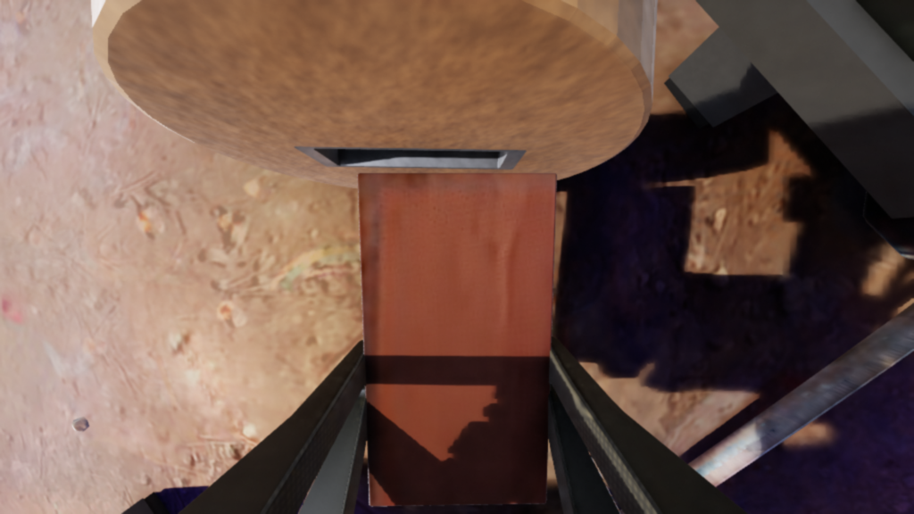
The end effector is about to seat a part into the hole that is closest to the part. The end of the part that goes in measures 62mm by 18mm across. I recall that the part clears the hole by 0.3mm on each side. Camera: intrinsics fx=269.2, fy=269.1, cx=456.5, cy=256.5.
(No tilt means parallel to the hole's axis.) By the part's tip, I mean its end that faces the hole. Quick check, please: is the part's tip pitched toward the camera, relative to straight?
Yes
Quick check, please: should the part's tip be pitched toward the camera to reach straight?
No
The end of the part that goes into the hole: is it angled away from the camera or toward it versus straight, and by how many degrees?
Toward the camera, 3°
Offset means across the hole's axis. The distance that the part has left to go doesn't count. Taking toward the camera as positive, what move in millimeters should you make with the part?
-5.1 mm
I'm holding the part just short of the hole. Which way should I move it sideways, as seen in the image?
Left.
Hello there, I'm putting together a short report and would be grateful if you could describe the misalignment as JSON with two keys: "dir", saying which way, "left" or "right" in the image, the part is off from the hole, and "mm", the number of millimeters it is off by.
{"dir": "right", "mm": 14.6}
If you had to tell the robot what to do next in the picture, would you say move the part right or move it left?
I'd say move it left.
